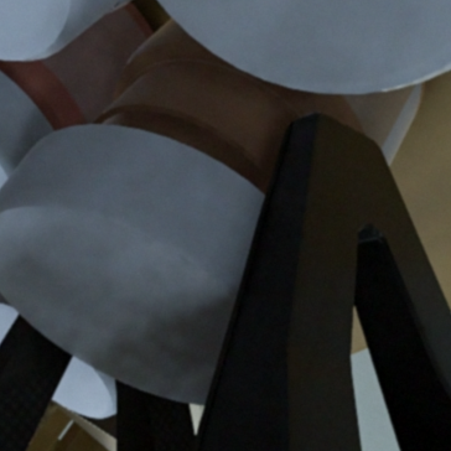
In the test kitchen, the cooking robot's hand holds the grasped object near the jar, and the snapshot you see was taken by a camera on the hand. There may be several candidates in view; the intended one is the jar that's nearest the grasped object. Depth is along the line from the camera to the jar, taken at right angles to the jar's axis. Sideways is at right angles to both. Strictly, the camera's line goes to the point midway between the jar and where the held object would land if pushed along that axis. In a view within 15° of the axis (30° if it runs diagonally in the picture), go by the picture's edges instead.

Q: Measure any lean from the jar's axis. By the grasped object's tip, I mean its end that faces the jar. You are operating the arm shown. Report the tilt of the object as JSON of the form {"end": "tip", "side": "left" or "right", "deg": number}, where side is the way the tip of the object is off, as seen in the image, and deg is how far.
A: {"end": "tip", "side": "left", "deg": 9}
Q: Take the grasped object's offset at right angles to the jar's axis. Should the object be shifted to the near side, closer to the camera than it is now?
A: No
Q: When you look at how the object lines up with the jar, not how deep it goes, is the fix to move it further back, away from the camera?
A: Yes
